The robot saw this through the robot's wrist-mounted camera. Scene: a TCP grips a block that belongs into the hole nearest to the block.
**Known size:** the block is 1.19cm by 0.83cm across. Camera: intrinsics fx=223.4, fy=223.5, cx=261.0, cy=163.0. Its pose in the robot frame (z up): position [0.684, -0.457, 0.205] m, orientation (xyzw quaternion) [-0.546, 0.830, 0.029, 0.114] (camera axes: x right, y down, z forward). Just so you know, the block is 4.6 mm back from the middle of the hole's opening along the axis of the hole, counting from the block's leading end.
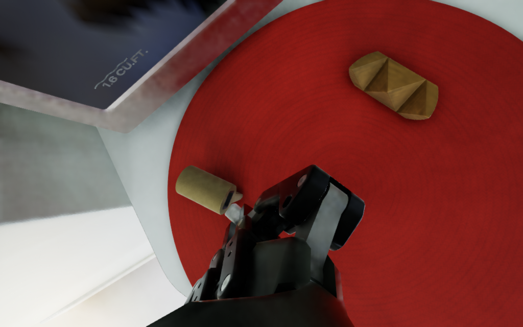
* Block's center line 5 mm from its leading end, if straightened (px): [234, 211]
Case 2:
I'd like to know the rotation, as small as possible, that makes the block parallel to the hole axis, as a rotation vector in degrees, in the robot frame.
[3, -4, 14]
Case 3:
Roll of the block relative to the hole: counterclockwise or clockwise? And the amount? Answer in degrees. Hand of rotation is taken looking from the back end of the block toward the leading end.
Hard to tell from this view: probably between 21° clockwise and 11° counterclockwise. I'd look again from closer, or from another side.
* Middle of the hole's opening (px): [228, 199]
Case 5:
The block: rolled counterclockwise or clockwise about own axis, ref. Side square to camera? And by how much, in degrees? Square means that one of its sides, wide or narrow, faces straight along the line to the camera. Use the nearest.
Can't tell exactly from this view: somewhere between 7° counterclockwise and 40° counterclockwise. I'd look again from closer, or from another side.
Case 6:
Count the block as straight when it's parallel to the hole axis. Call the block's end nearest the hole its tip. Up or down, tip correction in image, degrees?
Down 14°
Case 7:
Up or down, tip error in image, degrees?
Up 14°
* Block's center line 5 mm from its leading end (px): [234, 212]
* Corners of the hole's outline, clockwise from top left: [229, 192], [233, 192], [227, 206], [223, 207]
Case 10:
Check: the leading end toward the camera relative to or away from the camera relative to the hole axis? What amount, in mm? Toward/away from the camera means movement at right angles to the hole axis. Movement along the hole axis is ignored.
Can't tell exactly from this view: probably between 9.0 mm toward and 4.0 mm away. A closer look or another angle would help.
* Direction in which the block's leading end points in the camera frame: [-0.76, -0.58, 0.30]
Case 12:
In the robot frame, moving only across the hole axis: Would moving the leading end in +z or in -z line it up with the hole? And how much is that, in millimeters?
Hard to tell from this view: somewhere between 4.0 mm -z and 6.0 mm +z. I'd look again from closer, or from another side.
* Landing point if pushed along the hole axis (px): [225, 206]
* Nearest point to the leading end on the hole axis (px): [233, 202]
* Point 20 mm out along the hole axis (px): [249, 210]
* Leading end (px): [229, 208]
